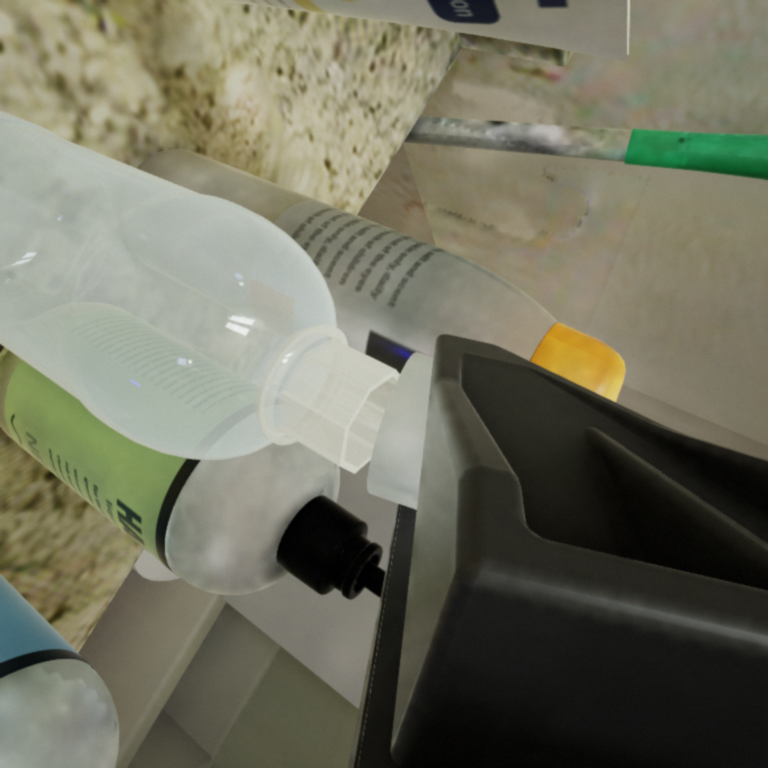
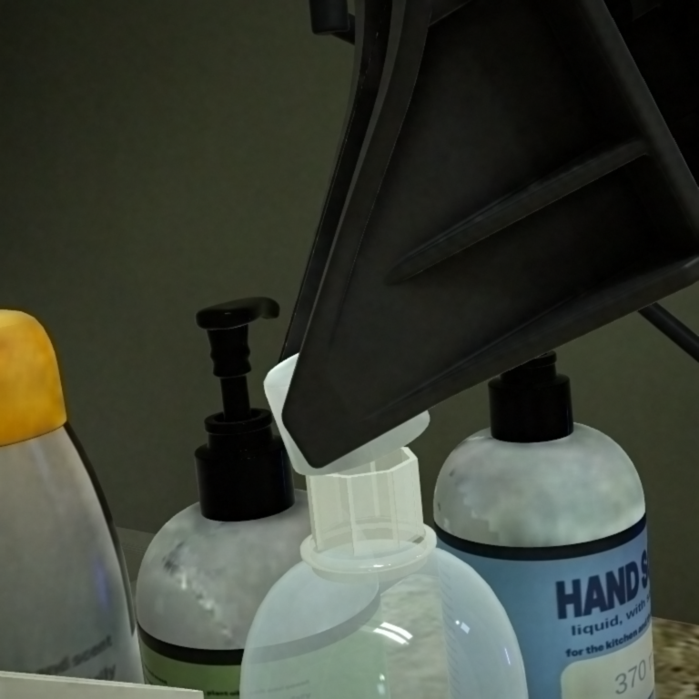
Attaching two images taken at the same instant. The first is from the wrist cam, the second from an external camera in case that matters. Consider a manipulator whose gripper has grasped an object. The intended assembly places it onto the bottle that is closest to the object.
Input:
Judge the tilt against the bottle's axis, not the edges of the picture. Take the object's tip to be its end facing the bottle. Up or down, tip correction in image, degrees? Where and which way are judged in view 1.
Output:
Up 9°
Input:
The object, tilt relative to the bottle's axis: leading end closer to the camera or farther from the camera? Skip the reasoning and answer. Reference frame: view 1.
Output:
Closer
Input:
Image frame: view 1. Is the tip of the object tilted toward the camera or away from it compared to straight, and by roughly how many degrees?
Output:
Toward the camera, 12°
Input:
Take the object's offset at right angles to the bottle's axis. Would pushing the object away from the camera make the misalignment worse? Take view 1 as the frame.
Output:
No
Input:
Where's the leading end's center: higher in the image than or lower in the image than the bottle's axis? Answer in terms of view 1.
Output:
Higher
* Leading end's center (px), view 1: (393, 422)
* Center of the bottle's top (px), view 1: (374, 422)
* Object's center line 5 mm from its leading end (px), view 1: (417, 430)
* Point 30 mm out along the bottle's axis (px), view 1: (510, 496)
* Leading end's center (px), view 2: (361, 442)
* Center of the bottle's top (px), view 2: (359, 460)
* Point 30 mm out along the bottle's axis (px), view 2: (345, 313)
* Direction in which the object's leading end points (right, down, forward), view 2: [0.35, 0.92, 0.20]
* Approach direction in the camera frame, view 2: [0.10, 0.98, 0.17]
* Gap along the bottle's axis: 4.3 mm
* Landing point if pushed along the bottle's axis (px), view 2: (363, 463)
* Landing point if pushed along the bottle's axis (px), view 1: (375, 412)
